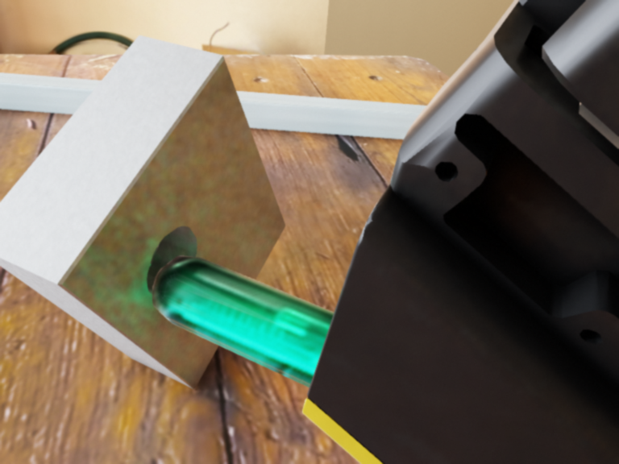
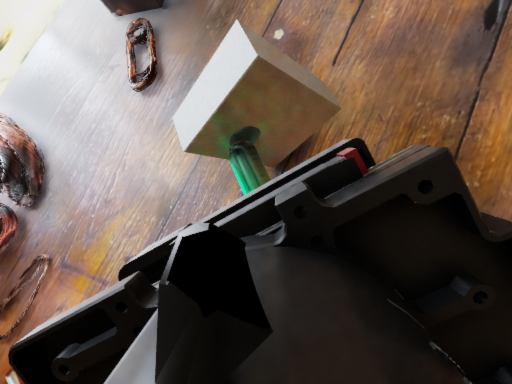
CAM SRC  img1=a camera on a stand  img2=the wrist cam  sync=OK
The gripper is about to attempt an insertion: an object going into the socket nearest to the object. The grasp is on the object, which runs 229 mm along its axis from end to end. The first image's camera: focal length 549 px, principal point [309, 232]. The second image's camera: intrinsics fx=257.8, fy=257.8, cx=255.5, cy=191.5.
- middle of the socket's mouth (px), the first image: [173, 263]
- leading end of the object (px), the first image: [163, 279]
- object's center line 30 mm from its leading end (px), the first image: [260, 323]
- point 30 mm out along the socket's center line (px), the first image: [268, 301]
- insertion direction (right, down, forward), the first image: [-0.89, -0.31, 0.34]
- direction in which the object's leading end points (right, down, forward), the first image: [-0.89, -0.33, 0.31]
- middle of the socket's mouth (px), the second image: [245, 138]
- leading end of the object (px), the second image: [238, 144]
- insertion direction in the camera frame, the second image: [-0.37, -0.85, 0.39]
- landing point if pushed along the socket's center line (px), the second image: [237, 143]
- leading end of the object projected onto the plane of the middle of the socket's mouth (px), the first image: [159, 278]
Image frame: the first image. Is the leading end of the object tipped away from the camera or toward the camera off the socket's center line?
toward
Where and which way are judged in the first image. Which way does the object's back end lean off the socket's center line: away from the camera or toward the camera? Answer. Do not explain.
away
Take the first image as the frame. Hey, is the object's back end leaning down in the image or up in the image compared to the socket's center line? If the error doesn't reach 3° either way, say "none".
none
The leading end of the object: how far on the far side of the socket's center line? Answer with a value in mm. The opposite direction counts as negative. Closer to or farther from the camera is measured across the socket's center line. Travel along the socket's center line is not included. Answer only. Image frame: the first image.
-3.3
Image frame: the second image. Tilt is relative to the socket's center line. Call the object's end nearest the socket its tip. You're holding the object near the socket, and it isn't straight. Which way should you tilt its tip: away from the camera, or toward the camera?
away
